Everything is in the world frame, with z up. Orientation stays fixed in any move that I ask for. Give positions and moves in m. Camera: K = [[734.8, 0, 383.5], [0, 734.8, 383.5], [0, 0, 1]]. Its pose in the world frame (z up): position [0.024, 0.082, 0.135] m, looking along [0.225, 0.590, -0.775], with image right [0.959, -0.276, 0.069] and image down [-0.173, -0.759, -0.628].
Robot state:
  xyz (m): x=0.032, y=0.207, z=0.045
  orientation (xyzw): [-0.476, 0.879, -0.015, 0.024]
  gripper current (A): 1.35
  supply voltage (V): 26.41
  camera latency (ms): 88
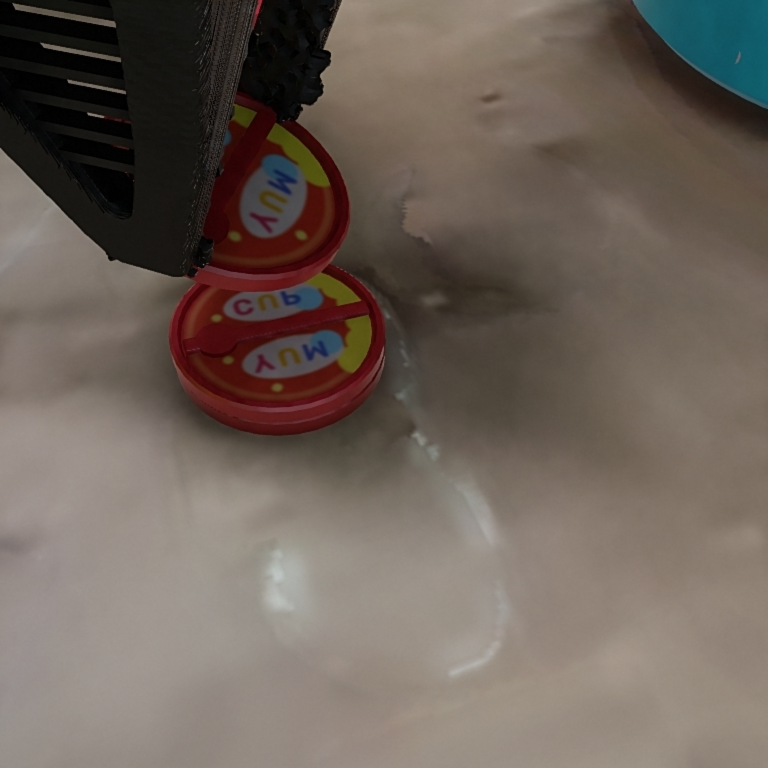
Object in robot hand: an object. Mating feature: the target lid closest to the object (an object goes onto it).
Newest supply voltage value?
26.41 V
